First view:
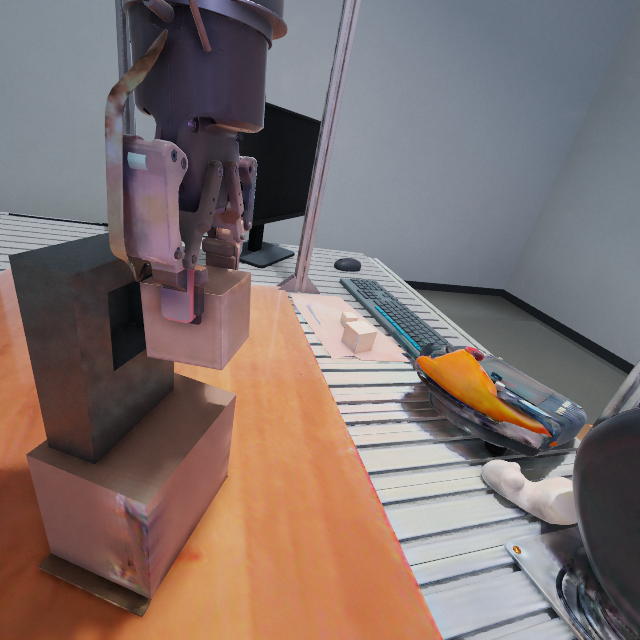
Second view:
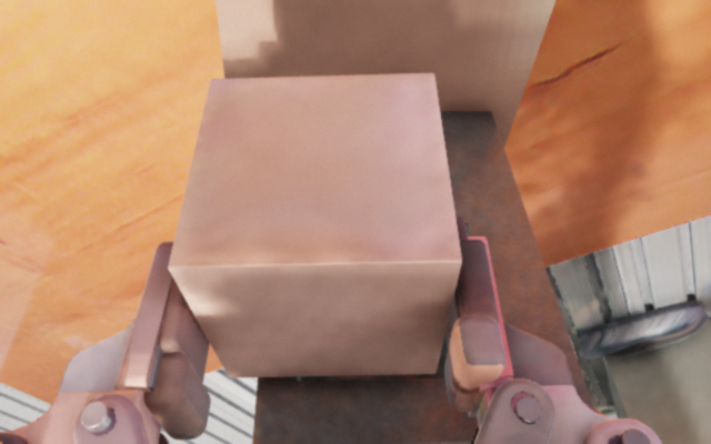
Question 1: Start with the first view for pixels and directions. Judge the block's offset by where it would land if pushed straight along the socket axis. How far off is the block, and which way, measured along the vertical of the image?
12.3 mm toward the top
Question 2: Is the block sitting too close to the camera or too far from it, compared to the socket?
Too far
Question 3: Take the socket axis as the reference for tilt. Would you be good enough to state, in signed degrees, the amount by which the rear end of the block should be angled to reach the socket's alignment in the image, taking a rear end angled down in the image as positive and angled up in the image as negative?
+7°
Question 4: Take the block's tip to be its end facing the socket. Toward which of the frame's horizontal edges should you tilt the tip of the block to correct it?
Toward the top edge
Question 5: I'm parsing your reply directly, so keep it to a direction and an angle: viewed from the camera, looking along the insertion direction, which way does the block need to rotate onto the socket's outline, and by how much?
counterclockwise 2°
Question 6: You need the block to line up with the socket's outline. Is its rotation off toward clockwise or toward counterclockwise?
It's off toward clockwise.
